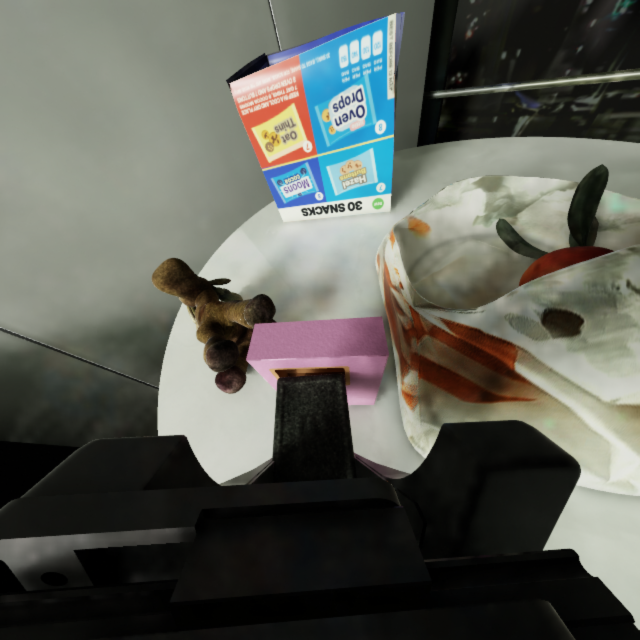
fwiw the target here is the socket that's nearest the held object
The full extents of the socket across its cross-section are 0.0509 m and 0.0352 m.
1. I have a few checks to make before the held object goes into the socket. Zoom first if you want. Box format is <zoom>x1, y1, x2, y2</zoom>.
<zoom>250, 340, 400, 490</zoom>
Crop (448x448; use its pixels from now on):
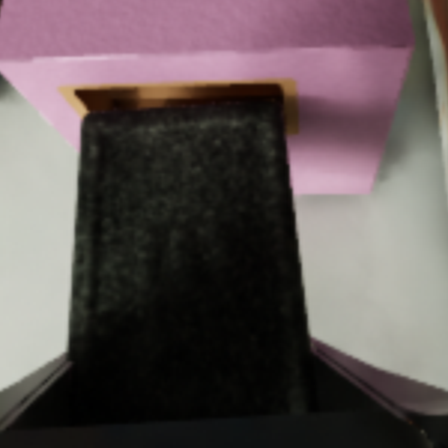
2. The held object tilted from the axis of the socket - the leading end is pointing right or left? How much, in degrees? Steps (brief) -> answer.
Leading end at (185, 124)
50 mm back along its center line: (193, 358)
If it were straight, that would be at (175, 358)
The difference has a component of 17.7 px right
At about 4.75 px/mm, that's 17.7 / 4.75 = 3.7 mm
Its rear end leans asin(3.7 / 50) = 4° that way, so its leading end points left
Answer: 4 degrees left
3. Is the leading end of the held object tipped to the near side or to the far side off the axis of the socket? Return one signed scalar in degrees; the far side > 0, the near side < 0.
-1
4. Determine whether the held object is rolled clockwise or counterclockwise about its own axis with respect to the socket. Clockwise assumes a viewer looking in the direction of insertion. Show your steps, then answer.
Across its leading end, its midline runs from (94, 130) to (278, 118)
Matched to the socket, that would run from (95, 132) to (278, 115)
So it's rolled about 5° clockwise
Answer: Clockwise
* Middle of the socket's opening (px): (185, 112)
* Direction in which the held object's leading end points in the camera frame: [-0.05, -0.82, 0.56]
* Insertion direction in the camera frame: [0.02, -0.81, 0.58]
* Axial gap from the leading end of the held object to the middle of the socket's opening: 3.3 mm
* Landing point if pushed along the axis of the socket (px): (186, 112)
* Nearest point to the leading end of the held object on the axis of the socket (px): (185, 124)
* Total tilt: 4 degrees
